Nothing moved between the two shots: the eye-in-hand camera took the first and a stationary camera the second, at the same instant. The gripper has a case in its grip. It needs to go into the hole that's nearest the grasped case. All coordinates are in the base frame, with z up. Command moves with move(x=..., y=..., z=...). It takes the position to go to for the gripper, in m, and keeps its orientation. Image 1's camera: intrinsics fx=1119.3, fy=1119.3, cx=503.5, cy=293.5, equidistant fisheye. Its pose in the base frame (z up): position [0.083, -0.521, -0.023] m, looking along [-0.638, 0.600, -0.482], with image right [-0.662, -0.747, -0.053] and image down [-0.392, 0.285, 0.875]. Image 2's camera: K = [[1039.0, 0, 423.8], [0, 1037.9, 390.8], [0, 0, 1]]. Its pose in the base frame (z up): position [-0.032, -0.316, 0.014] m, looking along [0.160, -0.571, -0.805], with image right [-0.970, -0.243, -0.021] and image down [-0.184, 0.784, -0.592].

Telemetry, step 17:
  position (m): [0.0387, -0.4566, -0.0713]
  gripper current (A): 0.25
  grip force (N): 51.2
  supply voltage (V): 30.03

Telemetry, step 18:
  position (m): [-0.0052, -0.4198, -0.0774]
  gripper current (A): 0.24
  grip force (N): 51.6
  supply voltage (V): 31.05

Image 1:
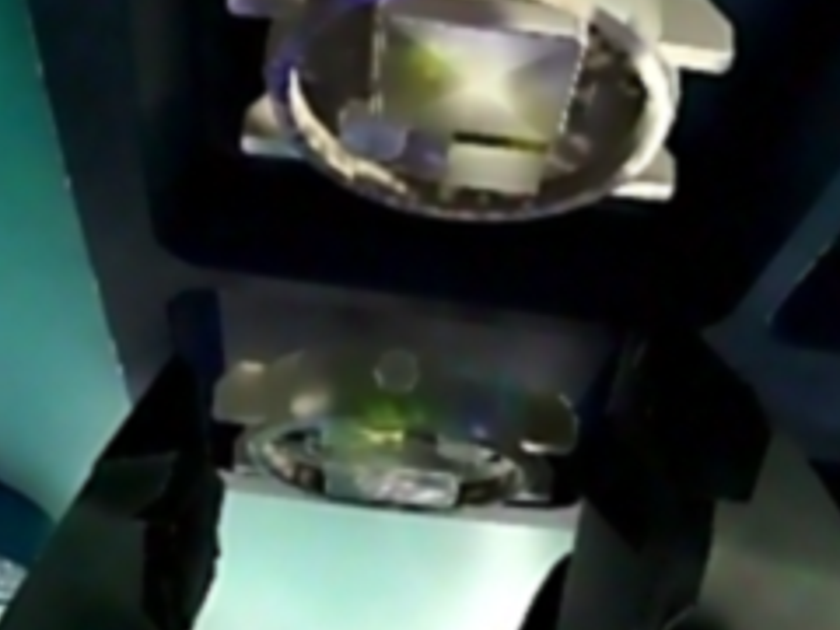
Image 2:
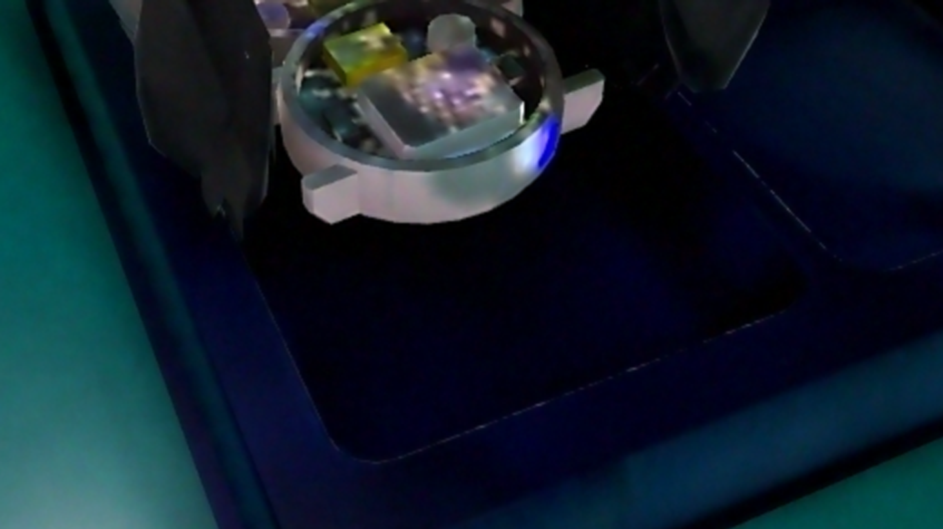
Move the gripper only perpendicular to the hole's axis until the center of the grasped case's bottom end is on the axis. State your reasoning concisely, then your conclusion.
Now at [-0.0052, -0.4198, -0.0774]
Move by [-0.0101, 0.0095, 0.0000]
x: -0.0052 - 0.0101 = -0.0153
y: -0.4198 + 0.0095 = -0.4103
z: -0.0774 + 0.0000 = -0.0774
Answer: move(x=-0.0153, y=-0.4103, z=-0.0774)
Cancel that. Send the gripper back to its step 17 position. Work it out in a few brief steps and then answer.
Now at [-0.0052, -0.4198, -0.0774]
Move by [0.0439, -0.0368, 0.0061]
x: -0.0052 + 0.0439 = 0.0387
y: -0.4198 - 0.0368 = -0.4566
z: -0.0774 + 0.0061 = -0.0713
Answer: move(x=0.0387, y=-0.4566, z=-0.0713)
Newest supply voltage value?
31.05 V
